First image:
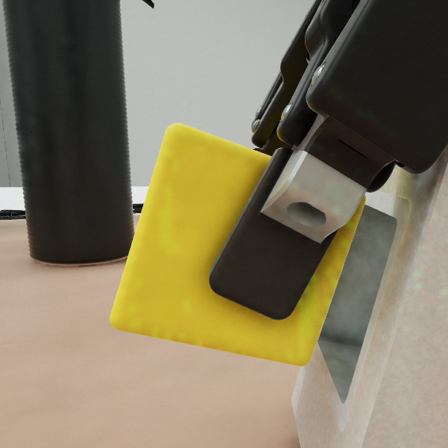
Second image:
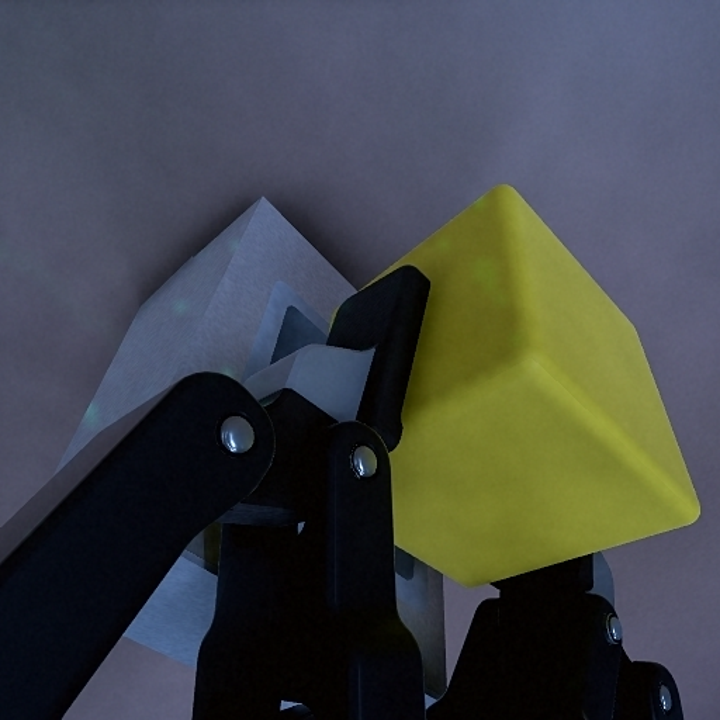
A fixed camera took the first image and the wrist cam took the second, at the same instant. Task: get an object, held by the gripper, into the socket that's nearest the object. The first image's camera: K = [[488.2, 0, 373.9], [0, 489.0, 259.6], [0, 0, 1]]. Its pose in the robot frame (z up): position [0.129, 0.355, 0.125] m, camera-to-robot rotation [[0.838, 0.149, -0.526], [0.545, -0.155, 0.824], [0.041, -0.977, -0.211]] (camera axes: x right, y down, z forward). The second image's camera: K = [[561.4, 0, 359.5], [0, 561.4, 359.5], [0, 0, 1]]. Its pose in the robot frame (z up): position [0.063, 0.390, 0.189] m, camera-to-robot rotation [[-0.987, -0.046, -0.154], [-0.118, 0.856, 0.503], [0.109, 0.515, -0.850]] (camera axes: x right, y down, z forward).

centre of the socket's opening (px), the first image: x=349, y=289
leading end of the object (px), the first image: x=318, y=263
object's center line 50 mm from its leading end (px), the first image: x=148, y=213
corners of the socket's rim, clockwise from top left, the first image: x=354, y=199, x=399, y=219, x=343, y=408, x=315, y=337
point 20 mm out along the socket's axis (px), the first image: x=286, y=275
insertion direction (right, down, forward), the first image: [0.93, 0.22, 0.30]
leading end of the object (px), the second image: x=394, y=443
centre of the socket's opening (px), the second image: x=347, y=434
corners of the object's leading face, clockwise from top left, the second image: x=330, y=310, x=461, y=416, x=466, y=592, x=288, y=487
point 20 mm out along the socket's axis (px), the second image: x=414, y=398
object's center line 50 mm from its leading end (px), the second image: x=598, y=337
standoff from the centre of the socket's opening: 10.6 mm
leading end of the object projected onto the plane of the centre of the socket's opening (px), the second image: x=359, y=461
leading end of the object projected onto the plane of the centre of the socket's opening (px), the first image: x=350, y=270
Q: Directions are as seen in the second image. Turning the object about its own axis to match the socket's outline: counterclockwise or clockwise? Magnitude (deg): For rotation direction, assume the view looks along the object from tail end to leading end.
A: clockwise, 1°
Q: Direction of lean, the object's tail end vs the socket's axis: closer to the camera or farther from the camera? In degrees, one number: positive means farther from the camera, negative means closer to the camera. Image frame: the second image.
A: -6
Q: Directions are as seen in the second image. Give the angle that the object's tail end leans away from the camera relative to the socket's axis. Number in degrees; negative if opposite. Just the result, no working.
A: -6
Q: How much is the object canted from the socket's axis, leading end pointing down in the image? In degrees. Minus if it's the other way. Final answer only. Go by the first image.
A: 3
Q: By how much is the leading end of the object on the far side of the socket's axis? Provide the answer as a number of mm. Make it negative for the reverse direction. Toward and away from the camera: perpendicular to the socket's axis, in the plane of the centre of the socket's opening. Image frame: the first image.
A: 3.8
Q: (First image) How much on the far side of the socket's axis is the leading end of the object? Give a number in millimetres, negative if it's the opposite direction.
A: 3.8
